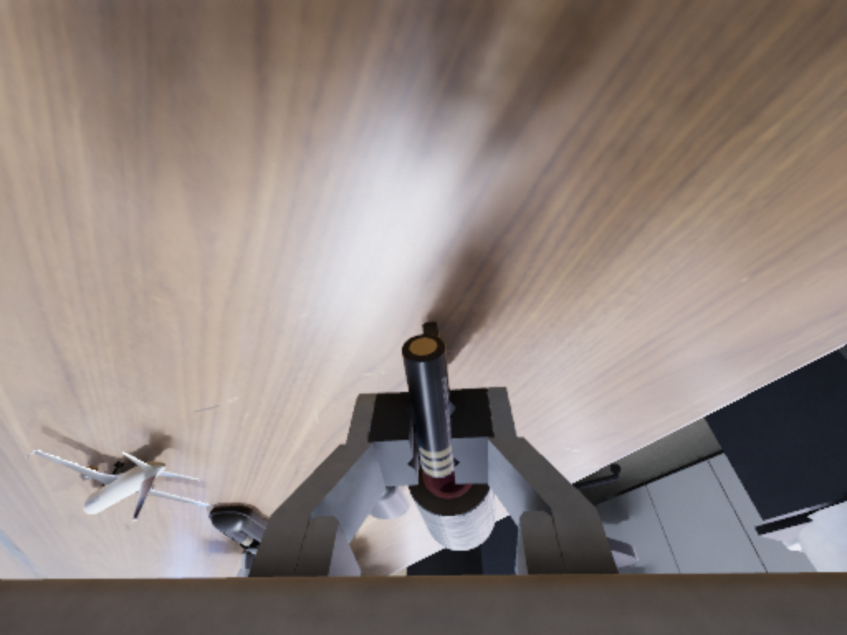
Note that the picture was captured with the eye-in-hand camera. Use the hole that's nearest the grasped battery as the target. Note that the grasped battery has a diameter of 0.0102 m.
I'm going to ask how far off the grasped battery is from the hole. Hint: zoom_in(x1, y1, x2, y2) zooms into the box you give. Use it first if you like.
zoom_in(330, 330, 570, 570)
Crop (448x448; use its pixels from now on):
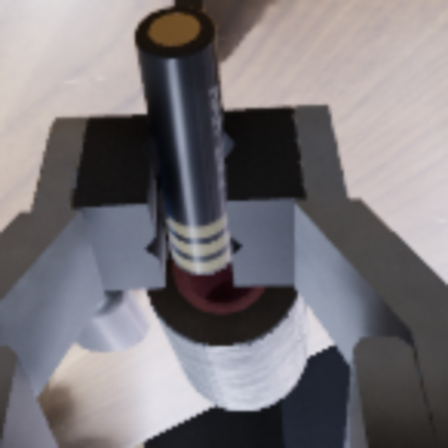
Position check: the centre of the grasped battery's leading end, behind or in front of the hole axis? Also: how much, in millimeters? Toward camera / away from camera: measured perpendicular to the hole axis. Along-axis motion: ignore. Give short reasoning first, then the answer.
Leading end at [203, 250], hole at [221, 261]
Gap along the axis ≈ 18.6 mm
Pushed straight in, it lands at [217, 296]
Its miss has a component of 32.7 px toward the viewer
Scale that way ≈ 5.61 px/mm
Offset = 32.7 / 5.61 = 5.8 mm
=> In front, 5.8 mm
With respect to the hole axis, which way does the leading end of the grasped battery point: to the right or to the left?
Left
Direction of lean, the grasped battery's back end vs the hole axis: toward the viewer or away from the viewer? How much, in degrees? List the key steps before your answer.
If it were straight, the grasped battery would be seen about 25° from end-on
It's seen about 35° from end-on
Its back end leans 35 - 25 = 10° away from the viewer, so its leading end points toward the viewer
=> Away, 10°
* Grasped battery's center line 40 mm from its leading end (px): [177, 57]
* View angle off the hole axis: 24°
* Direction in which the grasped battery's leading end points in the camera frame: [0.11, 0.83, 0.55]
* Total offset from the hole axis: 6.3 mm
